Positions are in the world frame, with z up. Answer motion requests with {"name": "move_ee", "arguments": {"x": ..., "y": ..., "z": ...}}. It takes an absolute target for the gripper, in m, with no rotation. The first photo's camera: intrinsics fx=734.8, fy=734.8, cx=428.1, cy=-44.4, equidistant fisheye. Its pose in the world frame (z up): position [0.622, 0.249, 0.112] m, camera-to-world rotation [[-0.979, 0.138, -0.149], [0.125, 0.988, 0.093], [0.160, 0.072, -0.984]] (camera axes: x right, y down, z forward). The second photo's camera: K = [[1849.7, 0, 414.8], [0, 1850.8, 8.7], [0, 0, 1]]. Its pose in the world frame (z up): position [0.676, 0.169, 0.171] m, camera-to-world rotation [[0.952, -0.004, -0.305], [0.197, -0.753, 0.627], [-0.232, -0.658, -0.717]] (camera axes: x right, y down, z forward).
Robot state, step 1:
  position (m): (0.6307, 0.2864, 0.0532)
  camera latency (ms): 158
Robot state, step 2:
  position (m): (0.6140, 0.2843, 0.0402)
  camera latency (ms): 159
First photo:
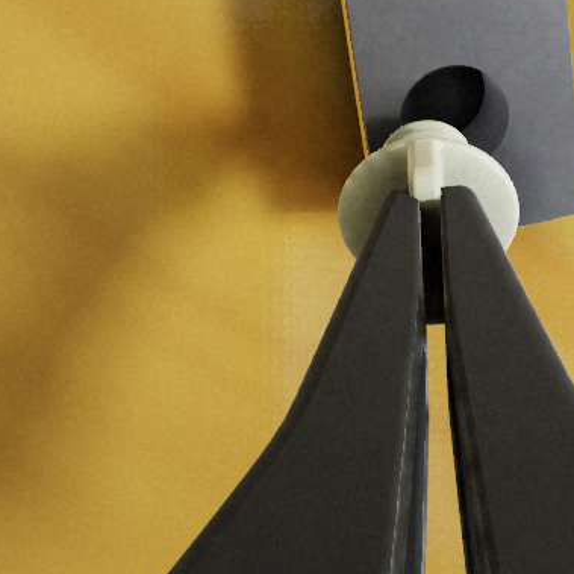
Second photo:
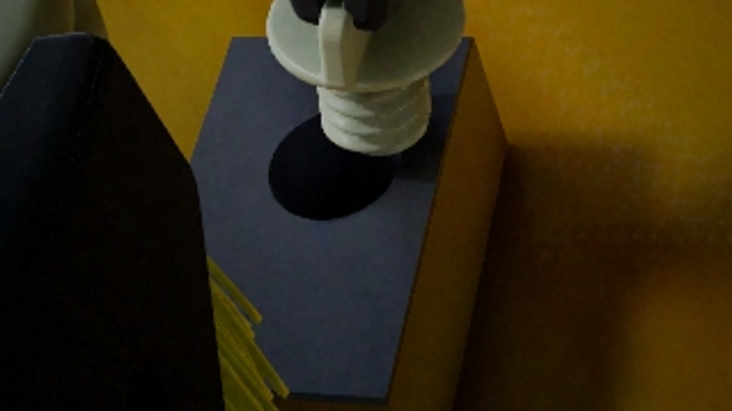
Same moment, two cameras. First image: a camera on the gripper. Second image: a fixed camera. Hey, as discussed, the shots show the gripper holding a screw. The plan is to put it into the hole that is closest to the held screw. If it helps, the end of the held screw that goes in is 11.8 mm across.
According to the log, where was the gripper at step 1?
(0.6307, 0.2864, 0.0532)

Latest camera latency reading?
159 ms

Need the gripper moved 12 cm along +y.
{"name": "move_ee", "arguments": {"x": 0.6140, "y": 0.4043, "z": 0.0402}}

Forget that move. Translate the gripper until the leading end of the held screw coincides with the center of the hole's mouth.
{"name": "move_ee", "arguments": {"x": 0.6093, "y": 0.2810, "z": 0.0374}}
